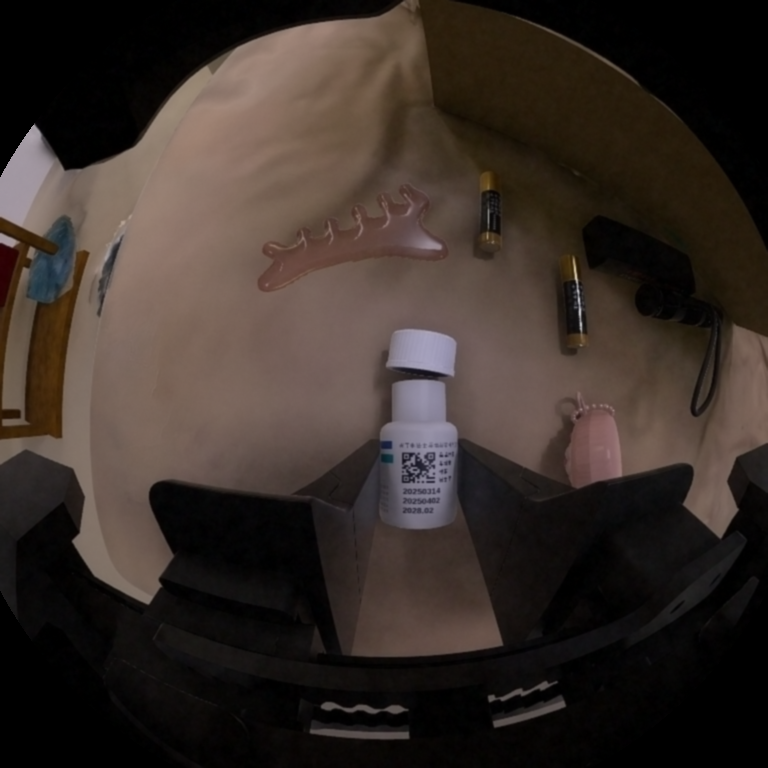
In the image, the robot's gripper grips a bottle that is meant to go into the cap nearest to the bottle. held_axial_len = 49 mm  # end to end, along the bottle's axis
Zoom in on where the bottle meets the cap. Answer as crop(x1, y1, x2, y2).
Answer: crop(330, 320, 560, 550)
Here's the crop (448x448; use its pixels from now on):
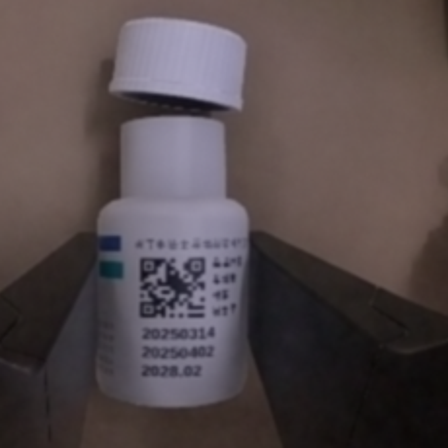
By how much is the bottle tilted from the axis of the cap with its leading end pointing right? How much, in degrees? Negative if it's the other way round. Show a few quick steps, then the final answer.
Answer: Leading end at (172, 126)
30 mm back along its center line: (172, 291)
If it were straight, that would be at (148, 286)
The difference has a component of 24.7 px right
At about 5.46 px/mm, that's 24.7 / 5.46 = 4.5 mm
Its rear end leans asin(4.5 / 30) = 9° that way, so its leading end points left
Answer: -9
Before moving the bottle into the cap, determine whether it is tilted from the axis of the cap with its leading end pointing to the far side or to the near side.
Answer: far side
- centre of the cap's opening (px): (174, 102)
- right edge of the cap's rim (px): (231, 110)
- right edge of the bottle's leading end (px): (223, 126)
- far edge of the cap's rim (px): (174, 107)
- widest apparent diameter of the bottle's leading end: 103 px
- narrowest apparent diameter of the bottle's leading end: 20 px
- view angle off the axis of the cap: 85°
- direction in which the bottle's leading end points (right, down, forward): [0.01, -0.98, 0.19]
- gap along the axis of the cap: 4.6 mm
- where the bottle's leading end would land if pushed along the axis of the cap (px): (176, 102)
